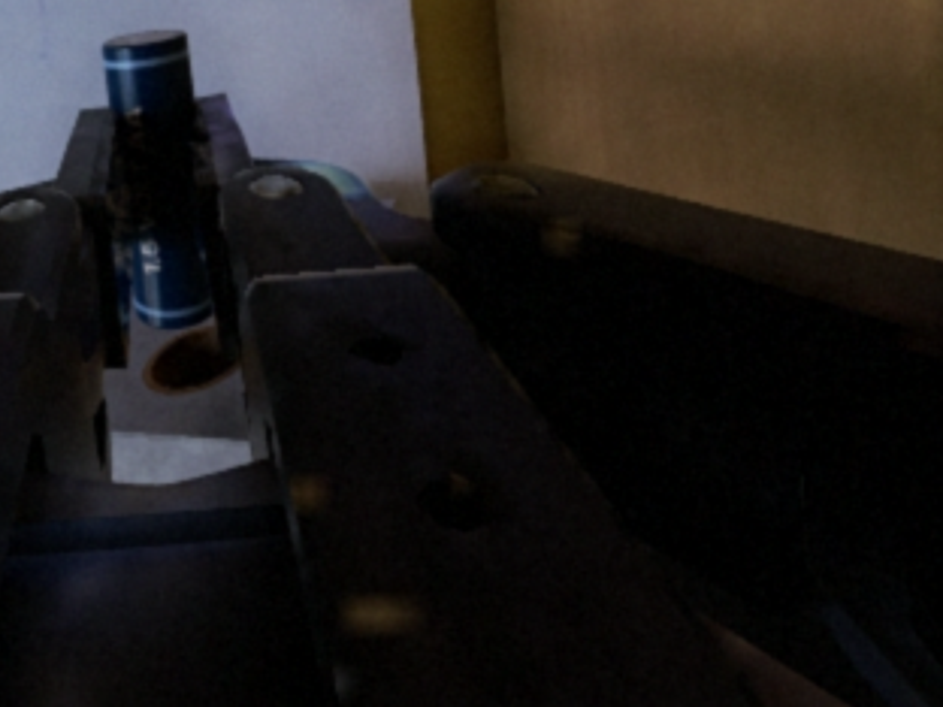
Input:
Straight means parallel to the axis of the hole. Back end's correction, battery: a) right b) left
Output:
b

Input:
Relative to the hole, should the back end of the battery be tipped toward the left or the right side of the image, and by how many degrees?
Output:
Toward the left side, 12 degrees

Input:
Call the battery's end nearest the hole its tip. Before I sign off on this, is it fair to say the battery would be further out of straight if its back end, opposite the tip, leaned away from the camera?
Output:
No

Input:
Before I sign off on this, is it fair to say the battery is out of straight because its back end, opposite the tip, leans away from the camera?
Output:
No

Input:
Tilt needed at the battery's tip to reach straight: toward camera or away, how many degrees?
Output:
Toward, 10°

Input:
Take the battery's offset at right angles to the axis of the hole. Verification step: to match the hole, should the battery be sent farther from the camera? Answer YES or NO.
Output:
YES

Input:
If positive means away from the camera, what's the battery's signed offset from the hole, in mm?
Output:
-2 mm
